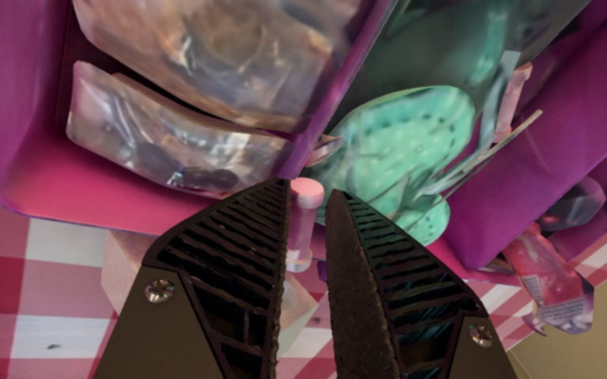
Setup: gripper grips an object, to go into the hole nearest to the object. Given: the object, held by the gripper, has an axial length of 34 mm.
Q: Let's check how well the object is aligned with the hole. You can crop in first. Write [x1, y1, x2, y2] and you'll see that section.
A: [170, 150, 370, 350]
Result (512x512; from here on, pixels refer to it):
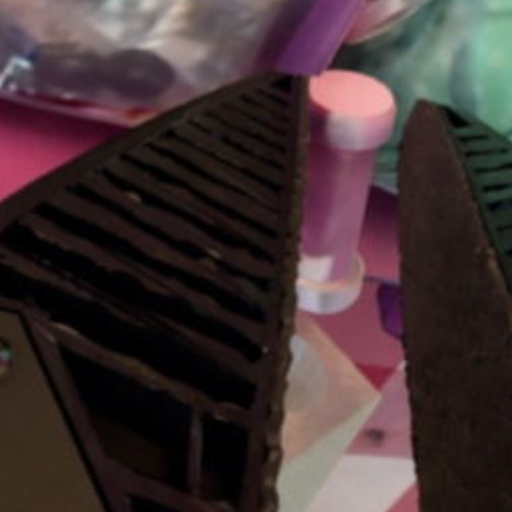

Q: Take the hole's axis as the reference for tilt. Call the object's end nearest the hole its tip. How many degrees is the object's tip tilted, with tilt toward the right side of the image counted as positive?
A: 12°

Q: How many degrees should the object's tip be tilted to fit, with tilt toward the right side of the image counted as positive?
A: -12°

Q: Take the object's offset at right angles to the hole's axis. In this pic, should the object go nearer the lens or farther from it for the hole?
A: Nearer

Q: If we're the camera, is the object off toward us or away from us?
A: away from us
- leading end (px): (317, 286)
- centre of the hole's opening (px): (280, 368)
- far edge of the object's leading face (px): (331, 260)
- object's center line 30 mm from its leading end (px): (355, 116)
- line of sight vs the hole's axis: 42 deg
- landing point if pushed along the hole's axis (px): (280, 353)
